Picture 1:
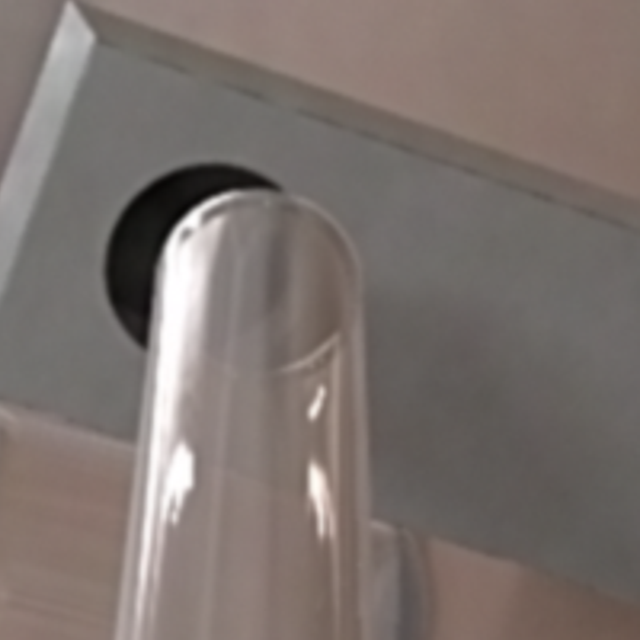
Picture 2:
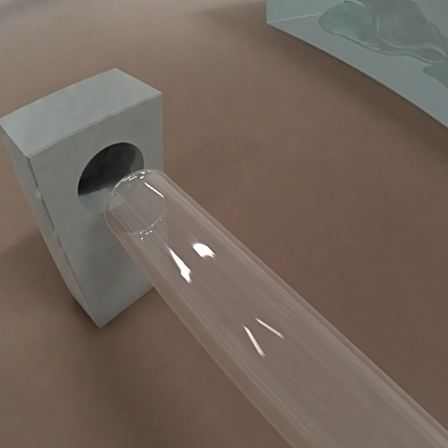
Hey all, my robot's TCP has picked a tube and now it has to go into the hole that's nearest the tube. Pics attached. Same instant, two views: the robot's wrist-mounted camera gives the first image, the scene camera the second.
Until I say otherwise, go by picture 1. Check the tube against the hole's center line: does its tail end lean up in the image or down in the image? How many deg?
down, 5°
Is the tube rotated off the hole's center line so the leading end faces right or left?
right
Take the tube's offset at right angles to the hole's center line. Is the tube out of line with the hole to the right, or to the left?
right
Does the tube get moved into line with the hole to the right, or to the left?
left
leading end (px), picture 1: (259, 286)
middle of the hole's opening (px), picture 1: (209, 267)
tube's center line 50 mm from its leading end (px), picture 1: (250, 517)
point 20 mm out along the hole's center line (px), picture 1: (244, 324)
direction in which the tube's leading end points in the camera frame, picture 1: [0.00, -0.39, 0.92]
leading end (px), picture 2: (139, 203)
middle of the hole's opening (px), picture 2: (112, 178)
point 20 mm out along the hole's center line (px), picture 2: (164, 225)
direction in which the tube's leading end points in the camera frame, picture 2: [-0.64, -0.59, 0.50]
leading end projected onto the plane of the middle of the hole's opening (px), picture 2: (118, 184)
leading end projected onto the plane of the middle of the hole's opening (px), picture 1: (243, 262)
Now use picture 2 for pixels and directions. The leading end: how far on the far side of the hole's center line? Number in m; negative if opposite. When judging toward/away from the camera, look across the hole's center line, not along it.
0.0031
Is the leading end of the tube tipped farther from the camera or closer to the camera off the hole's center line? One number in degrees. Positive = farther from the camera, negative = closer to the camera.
11
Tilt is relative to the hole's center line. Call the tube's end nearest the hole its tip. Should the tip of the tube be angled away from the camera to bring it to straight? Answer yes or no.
no
